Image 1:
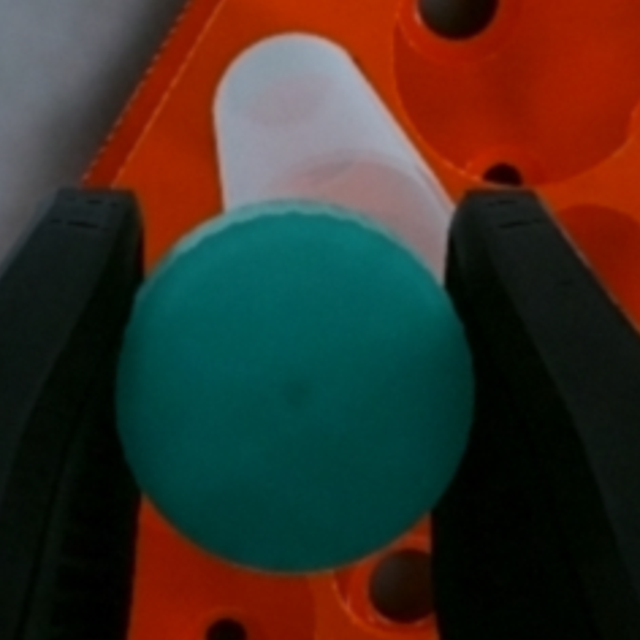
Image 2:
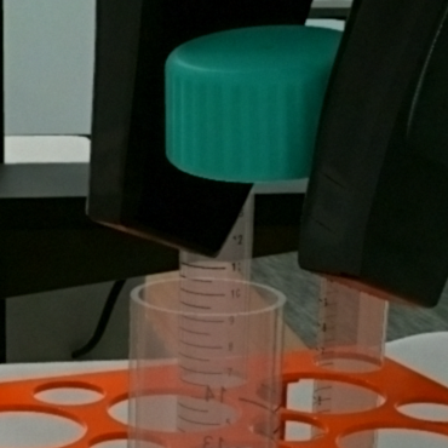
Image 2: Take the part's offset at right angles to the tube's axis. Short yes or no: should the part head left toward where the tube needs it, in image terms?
Yes
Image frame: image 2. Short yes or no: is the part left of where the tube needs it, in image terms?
No
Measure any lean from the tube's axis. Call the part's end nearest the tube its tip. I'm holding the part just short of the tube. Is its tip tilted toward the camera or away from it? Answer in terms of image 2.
Away from the camera.
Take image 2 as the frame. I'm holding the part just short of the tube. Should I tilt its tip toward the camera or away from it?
Toward the camera.
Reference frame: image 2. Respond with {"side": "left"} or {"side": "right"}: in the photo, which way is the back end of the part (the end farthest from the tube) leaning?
{"side": "left"}
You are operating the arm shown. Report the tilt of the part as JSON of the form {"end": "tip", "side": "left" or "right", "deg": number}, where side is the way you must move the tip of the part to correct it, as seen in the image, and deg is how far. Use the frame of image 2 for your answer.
{"end": "tip", "side": "left", "deg": 4}
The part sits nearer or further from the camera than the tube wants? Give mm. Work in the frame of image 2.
Nearer, 0.9 mm.
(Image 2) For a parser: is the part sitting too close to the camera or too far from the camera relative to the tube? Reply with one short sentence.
It is too close to the camera.
